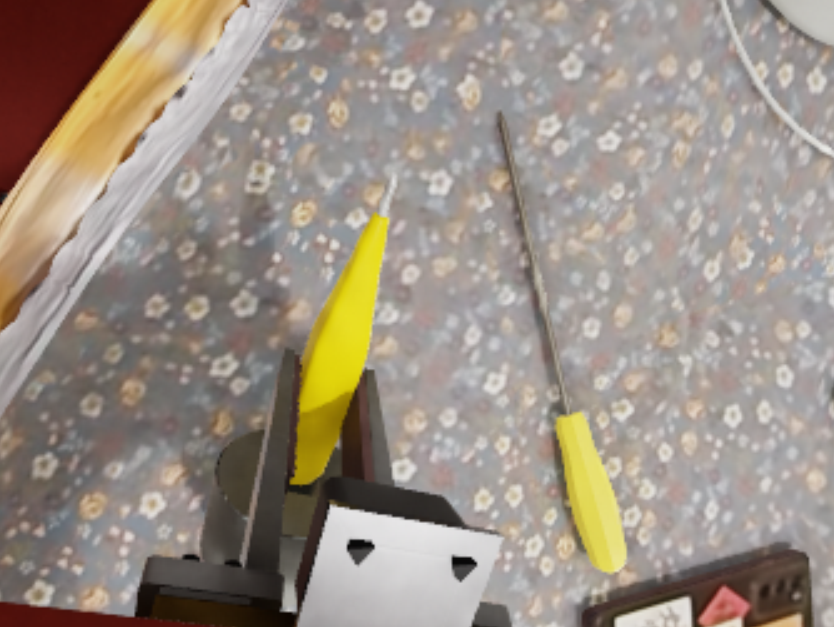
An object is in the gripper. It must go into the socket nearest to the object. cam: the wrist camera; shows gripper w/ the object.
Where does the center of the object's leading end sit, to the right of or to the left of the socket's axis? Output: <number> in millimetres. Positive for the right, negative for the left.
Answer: -0.2
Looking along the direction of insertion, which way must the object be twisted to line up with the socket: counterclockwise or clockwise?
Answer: clockwise
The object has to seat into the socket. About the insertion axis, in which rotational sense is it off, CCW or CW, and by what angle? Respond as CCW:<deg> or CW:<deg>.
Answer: CCW:10
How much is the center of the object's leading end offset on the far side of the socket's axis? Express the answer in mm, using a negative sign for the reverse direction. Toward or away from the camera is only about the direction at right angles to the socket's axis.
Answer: 0.1
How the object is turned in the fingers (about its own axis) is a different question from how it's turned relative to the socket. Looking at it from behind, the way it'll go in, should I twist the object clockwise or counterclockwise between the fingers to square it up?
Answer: clockwise
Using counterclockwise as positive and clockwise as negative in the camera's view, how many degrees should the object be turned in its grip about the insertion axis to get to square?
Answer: -8°
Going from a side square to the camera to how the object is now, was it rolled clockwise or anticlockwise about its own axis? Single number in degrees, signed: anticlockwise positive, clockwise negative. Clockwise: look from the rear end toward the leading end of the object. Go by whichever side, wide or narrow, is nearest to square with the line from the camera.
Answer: 18
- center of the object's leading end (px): (295, 475)
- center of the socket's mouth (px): (295, 478)
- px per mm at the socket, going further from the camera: 1.8
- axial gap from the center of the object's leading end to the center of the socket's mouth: 1.3 mm
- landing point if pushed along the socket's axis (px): (294, 477)
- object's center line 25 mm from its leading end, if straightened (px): (312, 425)
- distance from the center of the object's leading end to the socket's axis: 0.3 mm
